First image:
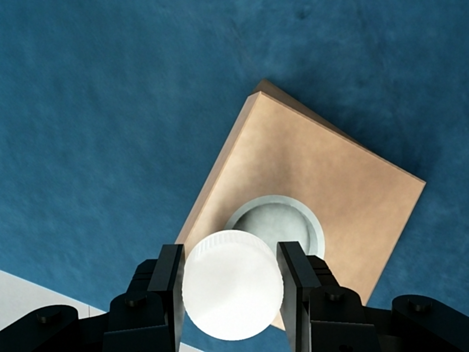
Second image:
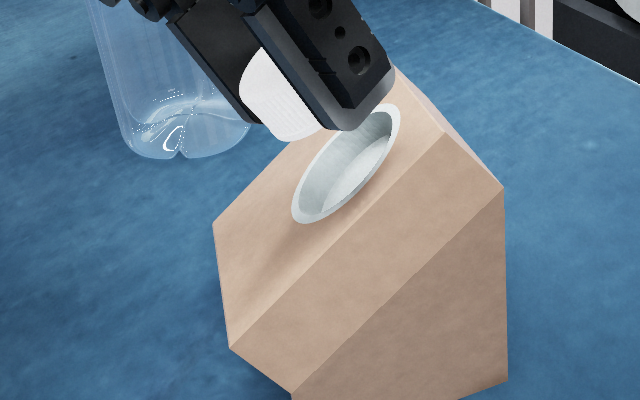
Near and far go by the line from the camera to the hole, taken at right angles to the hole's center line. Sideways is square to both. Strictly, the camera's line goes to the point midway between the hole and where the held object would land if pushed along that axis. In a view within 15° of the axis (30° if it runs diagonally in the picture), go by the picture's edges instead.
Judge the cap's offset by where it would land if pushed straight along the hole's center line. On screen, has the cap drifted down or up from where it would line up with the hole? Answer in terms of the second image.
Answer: Up
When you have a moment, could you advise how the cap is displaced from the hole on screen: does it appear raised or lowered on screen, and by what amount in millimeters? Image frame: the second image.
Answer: Raised, 9.6 mm
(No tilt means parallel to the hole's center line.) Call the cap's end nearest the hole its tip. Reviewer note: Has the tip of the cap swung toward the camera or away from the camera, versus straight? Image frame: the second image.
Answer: The tip has swung 7° away from the camera.
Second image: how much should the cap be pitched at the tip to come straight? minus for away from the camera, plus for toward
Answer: +7°
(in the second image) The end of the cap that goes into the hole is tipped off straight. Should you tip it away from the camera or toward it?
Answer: toward
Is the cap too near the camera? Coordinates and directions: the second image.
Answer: Yes
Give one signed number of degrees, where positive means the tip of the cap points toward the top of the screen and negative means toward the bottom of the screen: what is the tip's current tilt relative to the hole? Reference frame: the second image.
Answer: -4
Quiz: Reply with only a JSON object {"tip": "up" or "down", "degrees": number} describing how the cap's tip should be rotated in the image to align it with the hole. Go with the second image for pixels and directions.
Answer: {"tip": "up", "degrees": 4}
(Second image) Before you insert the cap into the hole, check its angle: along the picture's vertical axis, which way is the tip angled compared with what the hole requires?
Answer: Down
